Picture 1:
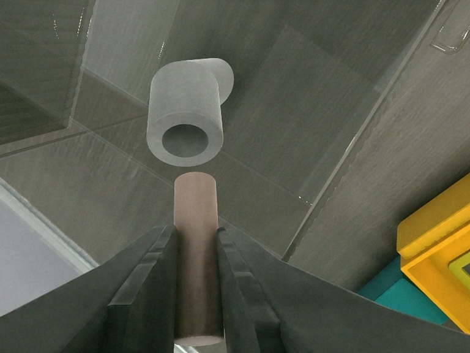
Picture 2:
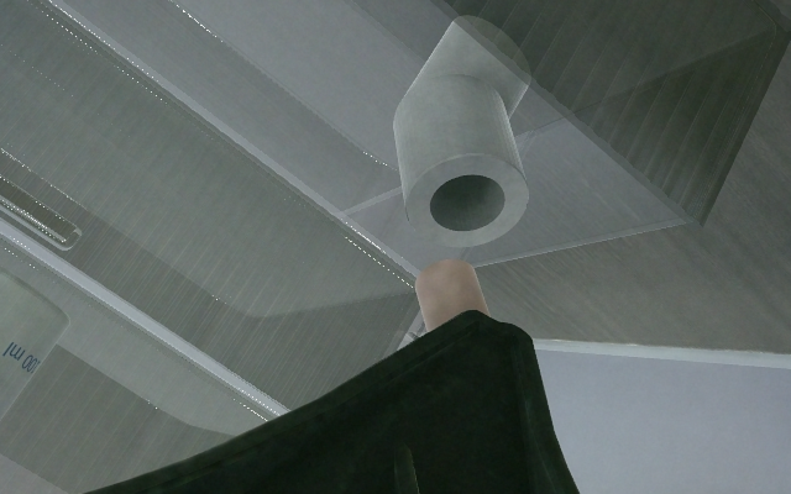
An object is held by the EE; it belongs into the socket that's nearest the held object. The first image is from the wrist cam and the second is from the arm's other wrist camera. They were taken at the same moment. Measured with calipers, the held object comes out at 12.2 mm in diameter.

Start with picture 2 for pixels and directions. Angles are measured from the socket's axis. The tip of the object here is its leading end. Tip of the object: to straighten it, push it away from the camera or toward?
Away
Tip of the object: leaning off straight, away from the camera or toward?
Toward
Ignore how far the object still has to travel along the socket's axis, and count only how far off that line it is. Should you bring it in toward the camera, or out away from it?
Out away from it
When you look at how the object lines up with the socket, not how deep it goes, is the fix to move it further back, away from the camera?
Yes
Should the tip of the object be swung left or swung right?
It should be swung right.
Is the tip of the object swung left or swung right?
It's swung left.
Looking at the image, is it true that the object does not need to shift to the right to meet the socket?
No
